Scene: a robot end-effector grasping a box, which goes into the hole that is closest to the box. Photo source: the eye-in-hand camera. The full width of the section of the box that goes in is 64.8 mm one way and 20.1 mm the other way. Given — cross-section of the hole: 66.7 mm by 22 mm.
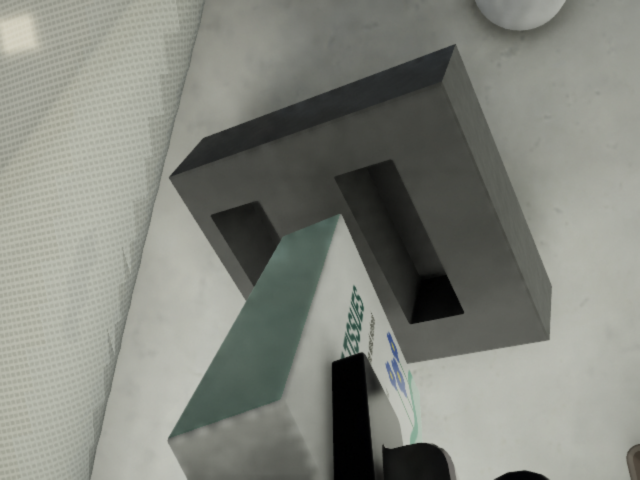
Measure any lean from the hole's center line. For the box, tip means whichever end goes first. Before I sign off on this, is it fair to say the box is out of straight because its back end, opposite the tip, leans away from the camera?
No
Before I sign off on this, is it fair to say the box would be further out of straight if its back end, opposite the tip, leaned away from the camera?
No
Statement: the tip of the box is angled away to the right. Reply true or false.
false
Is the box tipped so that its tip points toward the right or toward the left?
Its tip points toward the left.
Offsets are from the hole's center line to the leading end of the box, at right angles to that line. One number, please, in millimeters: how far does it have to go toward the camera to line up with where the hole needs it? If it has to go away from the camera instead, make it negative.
+4 mm
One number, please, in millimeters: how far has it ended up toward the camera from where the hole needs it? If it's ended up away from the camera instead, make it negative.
-4 mm
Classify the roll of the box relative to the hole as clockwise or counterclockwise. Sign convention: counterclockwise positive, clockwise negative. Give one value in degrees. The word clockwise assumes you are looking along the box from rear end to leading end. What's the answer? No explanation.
0
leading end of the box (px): [352, 316]
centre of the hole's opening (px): [401, 247]
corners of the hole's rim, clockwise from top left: [333, 176], [392, 158], [465, 313], [409, 324]
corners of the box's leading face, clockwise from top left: [281, 236], [341, 212], [420, 393], [362, 413]
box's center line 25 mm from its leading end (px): [347, 348]
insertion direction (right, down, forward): [0.27, -0.56, 0.78]
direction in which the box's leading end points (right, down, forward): [0.10, -0.27, 0.96]
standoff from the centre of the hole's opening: 37 mm
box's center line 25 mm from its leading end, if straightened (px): [332, 371]
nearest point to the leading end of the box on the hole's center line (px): [379, 315]
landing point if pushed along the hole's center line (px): [377, 249]
